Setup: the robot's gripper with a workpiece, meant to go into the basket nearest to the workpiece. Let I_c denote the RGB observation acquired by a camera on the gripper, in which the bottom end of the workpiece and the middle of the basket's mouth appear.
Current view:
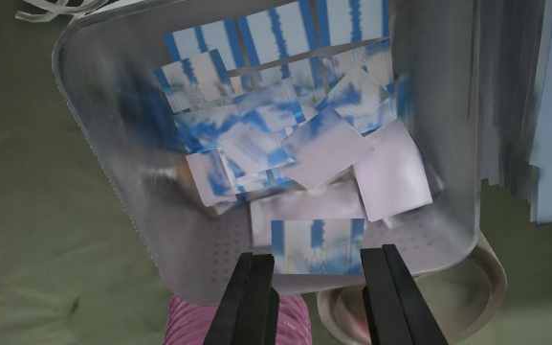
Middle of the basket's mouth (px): (292, 169)
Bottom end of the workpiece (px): (316, 243)
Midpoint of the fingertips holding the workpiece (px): (318, 275)
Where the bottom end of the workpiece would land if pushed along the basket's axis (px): (311, 205)
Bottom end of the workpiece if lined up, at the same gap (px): (295, 205)
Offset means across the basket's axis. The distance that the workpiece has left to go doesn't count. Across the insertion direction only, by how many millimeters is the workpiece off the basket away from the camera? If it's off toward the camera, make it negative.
+18 mm
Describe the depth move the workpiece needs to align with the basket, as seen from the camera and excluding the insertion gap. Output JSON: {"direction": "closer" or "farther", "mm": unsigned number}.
{"direction": "closer", "mm": 18}
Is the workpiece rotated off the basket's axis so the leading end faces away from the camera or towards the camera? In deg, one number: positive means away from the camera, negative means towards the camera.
10
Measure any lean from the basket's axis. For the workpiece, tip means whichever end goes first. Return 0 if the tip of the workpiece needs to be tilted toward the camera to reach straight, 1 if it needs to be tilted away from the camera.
0
